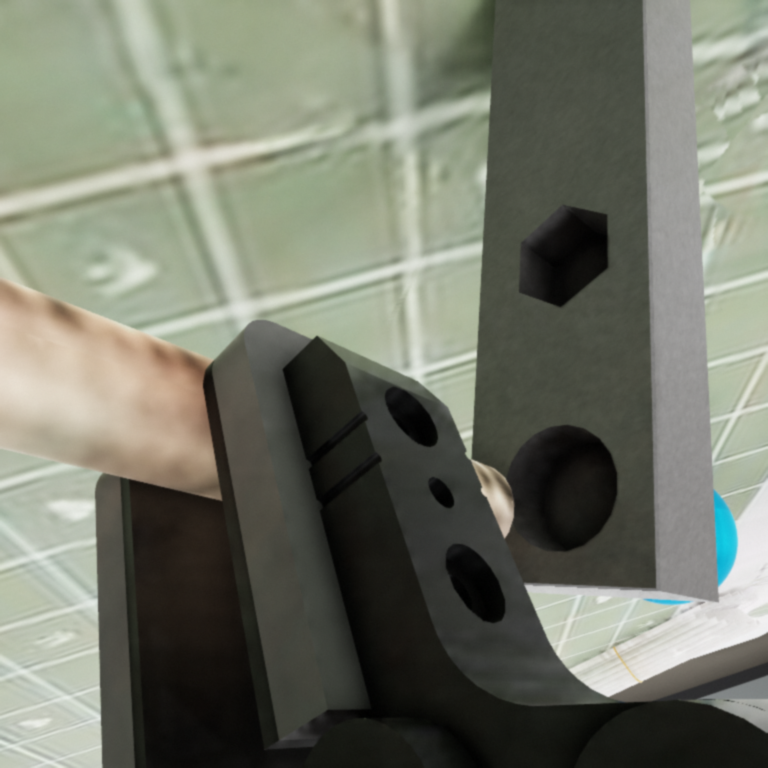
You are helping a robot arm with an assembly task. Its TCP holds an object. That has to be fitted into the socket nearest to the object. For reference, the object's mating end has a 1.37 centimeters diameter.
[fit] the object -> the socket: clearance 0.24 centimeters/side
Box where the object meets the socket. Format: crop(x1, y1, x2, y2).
crop(320, 310, 640, 630)
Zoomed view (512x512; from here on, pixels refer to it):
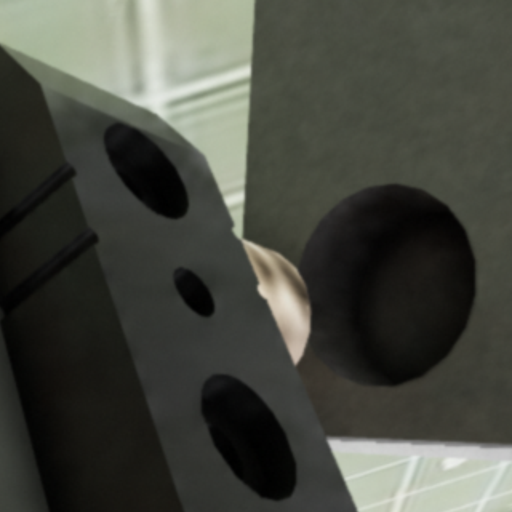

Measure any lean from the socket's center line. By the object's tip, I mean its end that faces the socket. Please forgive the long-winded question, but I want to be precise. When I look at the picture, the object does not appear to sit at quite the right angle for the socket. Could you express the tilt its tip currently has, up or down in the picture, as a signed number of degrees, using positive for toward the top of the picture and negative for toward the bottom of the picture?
-2°

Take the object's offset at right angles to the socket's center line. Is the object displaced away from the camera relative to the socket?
Yes

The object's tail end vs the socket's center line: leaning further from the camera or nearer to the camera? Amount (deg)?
0°

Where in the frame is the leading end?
[252, 323]

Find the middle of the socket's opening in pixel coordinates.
[380, 283]

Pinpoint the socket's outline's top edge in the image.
[407, 184]

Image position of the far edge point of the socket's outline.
[299, 261]

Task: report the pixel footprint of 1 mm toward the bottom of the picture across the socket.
11.0

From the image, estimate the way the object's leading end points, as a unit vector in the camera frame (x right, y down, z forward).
[0.68, 0.30, 0.67]

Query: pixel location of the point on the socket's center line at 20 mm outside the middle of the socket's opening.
[246, 237]

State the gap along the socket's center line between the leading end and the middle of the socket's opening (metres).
0.0061 m

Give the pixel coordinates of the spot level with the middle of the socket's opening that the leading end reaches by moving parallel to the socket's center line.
[290, 333]

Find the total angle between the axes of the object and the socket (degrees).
2°
